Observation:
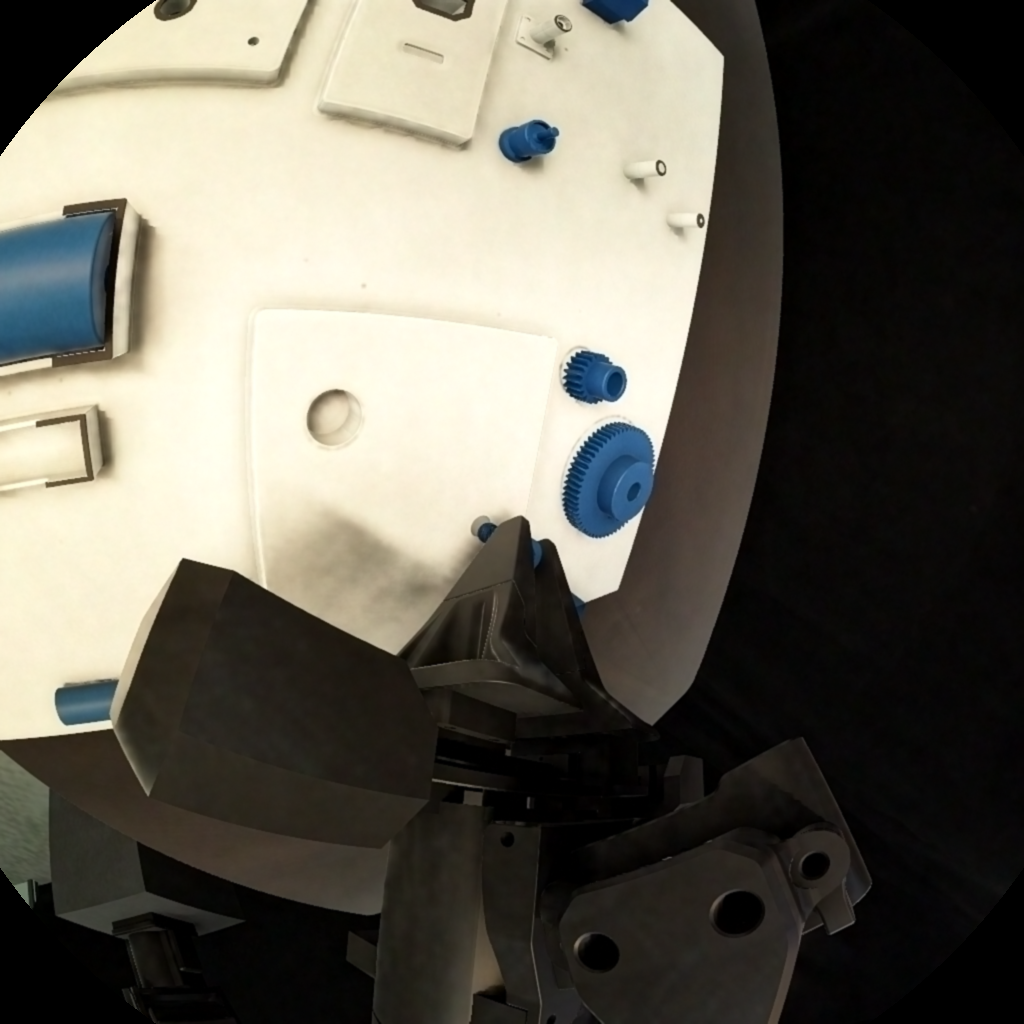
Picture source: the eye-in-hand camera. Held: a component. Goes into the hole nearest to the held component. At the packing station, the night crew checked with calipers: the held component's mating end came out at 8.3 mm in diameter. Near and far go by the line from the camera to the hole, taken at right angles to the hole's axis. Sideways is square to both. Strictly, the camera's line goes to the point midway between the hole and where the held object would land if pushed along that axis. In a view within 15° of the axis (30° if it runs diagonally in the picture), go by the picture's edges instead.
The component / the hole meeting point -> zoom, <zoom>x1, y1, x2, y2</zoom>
<zoom>440, 480, 540, 580</zoom>
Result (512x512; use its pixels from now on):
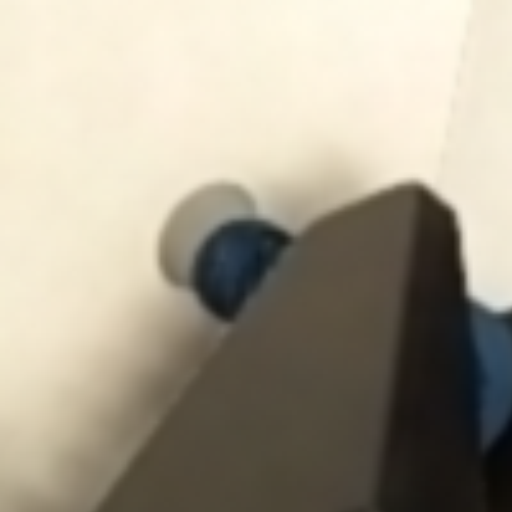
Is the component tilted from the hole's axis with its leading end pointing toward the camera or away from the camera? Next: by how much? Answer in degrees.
10° away
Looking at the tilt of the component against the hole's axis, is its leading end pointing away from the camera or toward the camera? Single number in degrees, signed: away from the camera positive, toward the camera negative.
+10
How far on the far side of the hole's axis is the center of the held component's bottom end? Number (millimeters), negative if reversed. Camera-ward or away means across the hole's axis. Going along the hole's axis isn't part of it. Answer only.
+3.3
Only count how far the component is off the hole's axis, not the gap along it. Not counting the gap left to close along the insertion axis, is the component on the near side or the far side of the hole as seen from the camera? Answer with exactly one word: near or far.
far
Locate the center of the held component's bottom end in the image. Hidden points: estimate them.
(239, 266)
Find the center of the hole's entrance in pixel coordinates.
(209, 237)
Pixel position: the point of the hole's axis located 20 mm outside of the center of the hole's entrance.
(364, 360)
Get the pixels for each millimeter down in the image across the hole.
13.1
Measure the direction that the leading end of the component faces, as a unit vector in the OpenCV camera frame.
[-0.54, -0.27, 0.80]
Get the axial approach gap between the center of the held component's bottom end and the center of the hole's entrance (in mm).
1.1
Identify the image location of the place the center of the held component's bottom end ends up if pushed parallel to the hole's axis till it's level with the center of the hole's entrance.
(231, 260)
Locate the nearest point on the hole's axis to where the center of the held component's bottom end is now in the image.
(217, 243)
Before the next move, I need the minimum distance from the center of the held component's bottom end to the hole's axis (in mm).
3.4
